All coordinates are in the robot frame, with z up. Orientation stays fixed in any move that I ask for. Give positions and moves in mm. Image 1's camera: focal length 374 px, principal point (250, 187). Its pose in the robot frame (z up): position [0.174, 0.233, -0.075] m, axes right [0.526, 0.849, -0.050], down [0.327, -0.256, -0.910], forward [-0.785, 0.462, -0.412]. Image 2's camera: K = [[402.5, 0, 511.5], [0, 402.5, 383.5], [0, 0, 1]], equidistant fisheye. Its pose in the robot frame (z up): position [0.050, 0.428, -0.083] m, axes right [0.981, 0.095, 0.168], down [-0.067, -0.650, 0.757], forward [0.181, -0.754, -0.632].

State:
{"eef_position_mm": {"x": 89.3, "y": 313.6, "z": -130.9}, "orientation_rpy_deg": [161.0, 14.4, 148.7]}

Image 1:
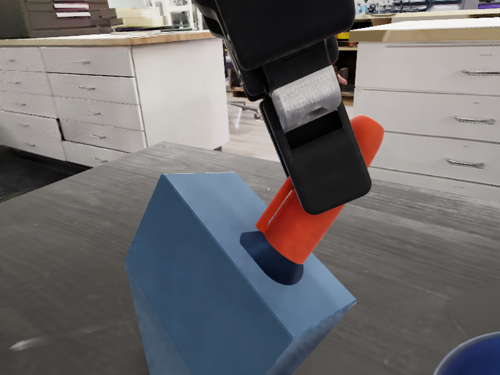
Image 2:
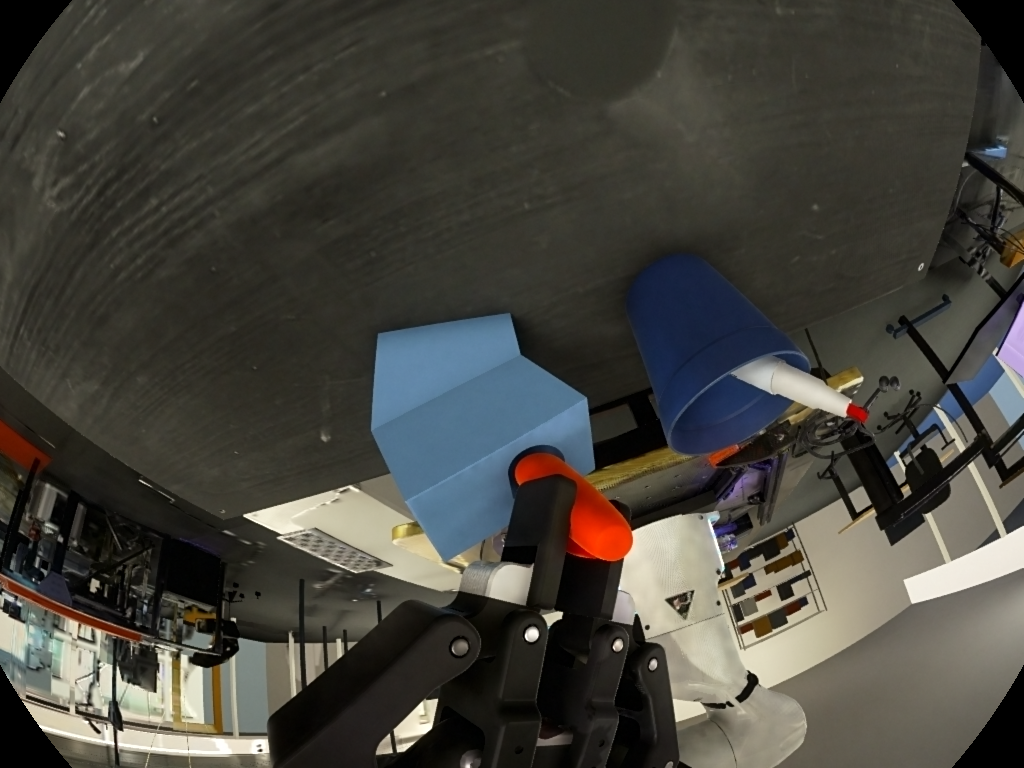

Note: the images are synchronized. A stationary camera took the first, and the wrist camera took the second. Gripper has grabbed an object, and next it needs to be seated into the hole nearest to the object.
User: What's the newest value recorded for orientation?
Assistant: [161.0, 14.4, 148.7]
